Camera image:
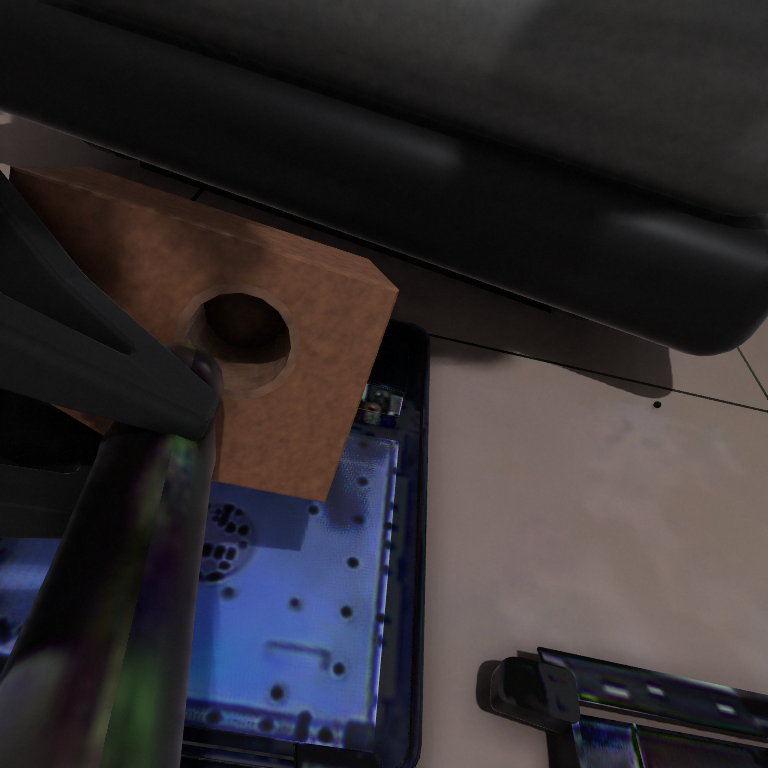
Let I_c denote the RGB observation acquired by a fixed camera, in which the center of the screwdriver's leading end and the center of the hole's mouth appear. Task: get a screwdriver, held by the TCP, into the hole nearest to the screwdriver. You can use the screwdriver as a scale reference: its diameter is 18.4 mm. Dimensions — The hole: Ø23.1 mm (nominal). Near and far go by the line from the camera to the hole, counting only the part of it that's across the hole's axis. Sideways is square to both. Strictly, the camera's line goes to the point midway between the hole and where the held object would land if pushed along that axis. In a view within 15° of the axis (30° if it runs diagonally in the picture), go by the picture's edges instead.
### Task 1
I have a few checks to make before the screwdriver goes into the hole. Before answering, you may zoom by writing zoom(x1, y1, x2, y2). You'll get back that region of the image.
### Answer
zoom(0, 260, 390, 650)
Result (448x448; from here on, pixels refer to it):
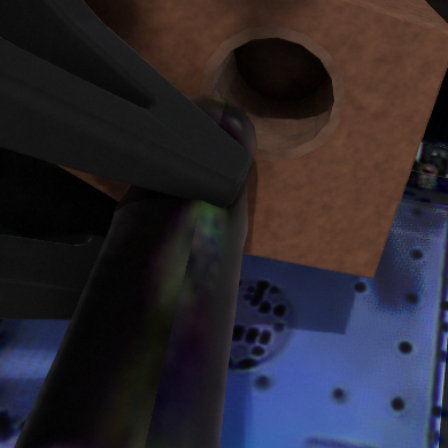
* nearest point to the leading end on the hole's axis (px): (270, 109)
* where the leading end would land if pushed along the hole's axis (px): (212, 125)

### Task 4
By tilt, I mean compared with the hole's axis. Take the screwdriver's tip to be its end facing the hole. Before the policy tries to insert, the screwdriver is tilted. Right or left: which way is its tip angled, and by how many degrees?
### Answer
Left, 4 degrees

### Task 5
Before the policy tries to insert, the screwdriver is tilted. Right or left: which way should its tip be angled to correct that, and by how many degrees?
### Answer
Right, 4 degrees
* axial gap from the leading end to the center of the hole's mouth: 8.2 mm
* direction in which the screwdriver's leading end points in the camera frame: [-0.24, -0.37, 0.90]
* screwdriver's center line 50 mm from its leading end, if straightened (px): (127, 299)
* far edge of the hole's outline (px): (254, 147)
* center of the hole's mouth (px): (274, 96)
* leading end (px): (205, 140)
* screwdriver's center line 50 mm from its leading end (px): (162, 299)
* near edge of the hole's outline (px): (295, 41)

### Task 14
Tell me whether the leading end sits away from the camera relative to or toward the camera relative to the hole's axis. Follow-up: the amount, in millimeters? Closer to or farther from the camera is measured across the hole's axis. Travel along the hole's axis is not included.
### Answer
away, 10.1 mm
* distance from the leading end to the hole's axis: 13.5 mm
